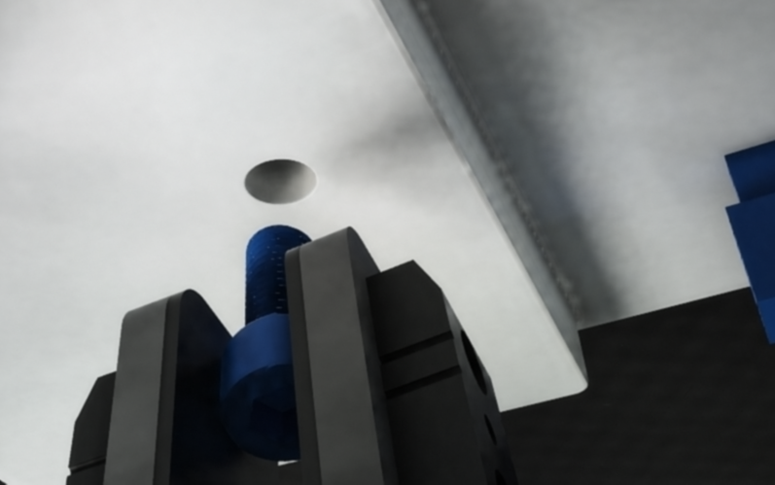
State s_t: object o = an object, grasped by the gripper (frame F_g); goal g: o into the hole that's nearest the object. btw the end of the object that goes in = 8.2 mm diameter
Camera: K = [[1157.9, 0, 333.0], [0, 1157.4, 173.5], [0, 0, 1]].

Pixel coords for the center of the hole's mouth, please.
x=281, y=183

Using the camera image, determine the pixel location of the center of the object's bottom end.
x=280, y=251

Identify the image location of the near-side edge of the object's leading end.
x=279, y=221

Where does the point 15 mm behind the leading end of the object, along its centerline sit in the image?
x=283, y=330

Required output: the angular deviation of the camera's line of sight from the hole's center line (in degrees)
51.4

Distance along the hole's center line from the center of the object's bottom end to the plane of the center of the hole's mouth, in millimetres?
12.8 mm

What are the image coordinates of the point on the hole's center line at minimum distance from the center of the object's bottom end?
x=283, y=266

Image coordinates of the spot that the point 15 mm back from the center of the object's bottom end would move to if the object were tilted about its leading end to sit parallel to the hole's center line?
x=284, y=362

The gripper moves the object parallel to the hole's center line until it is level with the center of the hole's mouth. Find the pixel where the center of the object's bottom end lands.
x=277, y=167

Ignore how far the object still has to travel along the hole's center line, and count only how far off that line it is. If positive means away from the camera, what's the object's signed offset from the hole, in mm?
-3.1 mm

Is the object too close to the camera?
Yes.

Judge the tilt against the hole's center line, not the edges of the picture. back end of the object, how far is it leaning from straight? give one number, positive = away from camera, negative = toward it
-20.4°

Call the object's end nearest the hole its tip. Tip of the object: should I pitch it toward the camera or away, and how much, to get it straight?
Toward, 20.4°

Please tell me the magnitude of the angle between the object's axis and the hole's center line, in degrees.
20.4
